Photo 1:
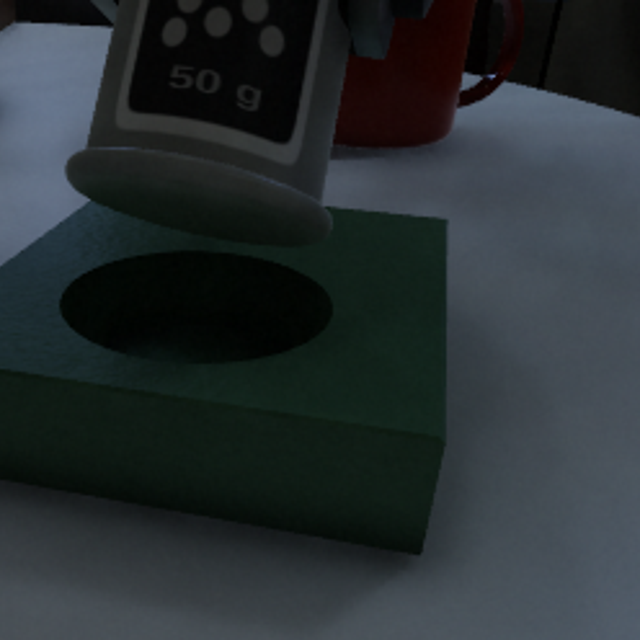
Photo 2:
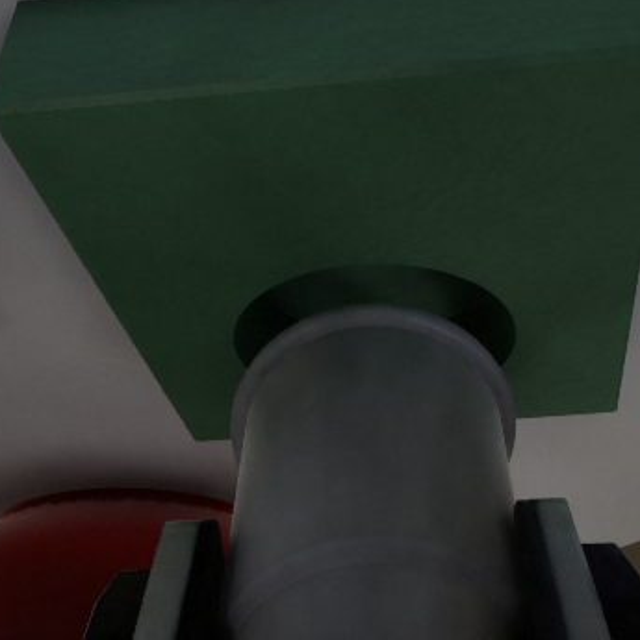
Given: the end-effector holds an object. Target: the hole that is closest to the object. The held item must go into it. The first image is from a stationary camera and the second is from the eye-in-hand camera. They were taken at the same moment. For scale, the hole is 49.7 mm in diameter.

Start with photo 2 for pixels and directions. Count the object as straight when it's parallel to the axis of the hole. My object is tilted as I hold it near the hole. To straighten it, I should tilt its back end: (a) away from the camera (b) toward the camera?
a
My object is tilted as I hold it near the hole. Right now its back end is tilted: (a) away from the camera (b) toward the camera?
b
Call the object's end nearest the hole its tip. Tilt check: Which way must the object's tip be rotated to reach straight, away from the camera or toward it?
The tip must be rotated 30° toward the camera.
